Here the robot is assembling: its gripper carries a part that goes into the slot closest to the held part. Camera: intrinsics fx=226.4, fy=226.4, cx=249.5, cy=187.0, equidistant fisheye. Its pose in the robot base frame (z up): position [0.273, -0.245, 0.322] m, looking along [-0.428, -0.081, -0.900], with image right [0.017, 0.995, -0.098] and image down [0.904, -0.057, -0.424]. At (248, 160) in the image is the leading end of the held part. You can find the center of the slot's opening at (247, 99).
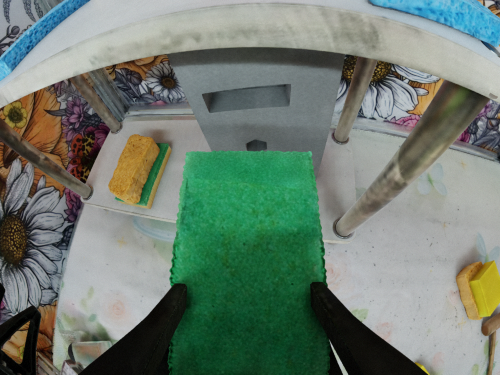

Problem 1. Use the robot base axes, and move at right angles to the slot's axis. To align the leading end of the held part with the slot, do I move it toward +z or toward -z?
-z
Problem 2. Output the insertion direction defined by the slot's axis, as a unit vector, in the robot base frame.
[-1.00, 0.00, 0.00]
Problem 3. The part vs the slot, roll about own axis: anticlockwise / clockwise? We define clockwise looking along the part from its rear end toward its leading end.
Clockwise
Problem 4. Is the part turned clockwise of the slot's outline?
Yes.
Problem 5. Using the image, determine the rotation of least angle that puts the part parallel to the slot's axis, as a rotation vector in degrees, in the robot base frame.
[0, 2, 1]
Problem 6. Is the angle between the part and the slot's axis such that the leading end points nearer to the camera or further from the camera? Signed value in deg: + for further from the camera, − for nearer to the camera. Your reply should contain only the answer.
2
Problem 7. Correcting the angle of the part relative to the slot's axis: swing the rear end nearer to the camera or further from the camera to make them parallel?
Further
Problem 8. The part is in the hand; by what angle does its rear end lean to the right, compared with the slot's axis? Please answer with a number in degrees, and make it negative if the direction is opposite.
-1
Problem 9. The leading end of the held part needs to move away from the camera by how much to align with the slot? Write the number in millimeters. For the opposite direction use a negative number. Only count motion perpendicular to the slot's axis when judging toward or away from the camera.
18.4
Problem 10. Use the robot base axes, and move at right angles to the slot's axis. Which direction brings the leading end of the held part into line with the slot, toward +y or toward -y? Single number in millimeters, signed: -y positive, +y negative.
1.6
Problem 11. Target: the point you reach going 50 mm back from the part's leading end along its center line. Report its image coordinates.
(248, 248)
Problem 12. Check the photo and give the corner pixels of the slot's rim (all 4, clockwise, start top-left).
(201, 93), (290, 83), (290, 106), (209, 114)
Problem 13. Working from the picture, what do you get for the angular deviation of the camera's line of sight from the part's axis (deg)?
56°
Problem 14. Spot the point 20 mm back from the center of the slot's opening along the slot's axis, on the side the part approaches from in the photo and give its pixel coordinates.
(247, 116)
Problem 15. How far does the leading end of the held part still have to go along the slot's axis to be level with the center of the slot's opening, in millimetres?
72.1 mm
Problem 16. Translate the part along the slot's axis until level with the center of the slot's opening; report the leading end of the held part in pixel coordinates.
(247, 82)
